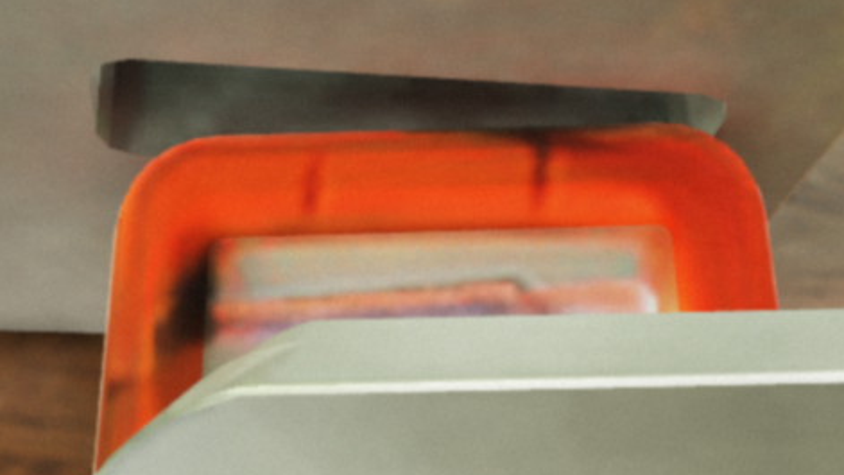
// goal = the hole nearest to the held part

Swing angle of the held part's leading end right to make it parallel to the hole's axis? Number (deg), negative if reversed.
-1
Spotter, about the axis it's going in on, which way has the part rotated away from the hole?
Counterclockwise
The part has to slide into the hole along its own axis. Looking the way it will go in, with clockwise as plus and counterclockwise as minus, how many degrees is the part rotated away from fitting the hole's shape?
-11°
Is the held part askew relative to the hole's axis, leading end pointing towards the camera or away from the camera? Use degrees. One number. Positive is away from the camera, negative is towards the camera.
-1
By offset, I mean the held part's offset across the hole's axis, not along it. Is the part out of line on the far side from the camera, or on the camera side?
On the far side from the camera, 3.3 mm.
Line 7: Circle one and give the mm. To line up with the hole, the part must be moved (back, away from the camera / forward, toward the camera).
Forward, toward the camera, 3.3 mm
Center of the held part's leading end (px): (438, 156)
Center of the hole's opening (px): (413, 125)
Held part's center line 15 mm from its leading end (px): (440, 257)
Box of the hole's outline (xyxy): [86, 56, 740, 181]
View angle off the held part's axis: 60°
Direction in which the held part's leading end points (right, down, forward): [-0.02, -0.91, 0.41]
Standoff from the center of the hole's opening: 2.9 mm
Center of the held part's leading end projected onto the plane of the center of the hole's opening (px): (437, 137)
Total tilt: 1°
